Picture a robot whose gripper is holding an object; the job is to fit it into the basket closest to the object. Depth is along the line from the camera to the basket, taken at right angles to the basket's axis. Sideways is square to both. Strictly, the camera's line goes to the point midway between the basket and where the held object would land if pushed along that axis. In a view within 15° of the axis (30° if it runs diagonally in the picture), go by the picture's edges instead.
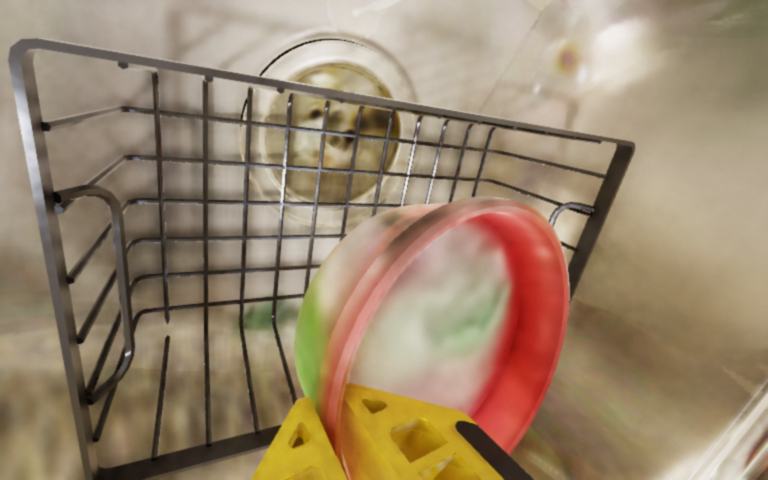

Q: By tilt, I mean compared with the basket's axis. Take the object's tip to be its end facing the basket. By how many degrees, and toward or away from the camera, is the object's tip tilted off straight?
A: 3 degrees, away from the camera.

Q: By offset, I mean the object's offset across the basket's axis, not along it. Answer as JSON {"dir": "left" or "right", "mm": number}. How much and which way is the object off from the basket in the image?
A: {"dir": "left", "mm": 11}

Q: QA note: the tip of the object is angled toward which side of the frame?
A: Left
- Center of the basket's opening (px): [400, 280]
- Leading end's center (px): [403, 318]
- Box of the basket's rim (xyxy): [28, 43, 619, 471]
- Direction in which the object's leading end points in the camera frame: [-0.57, -0.22, 0.79]
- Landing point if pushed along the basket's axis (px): [378, 288]
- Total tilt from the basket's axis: 14°
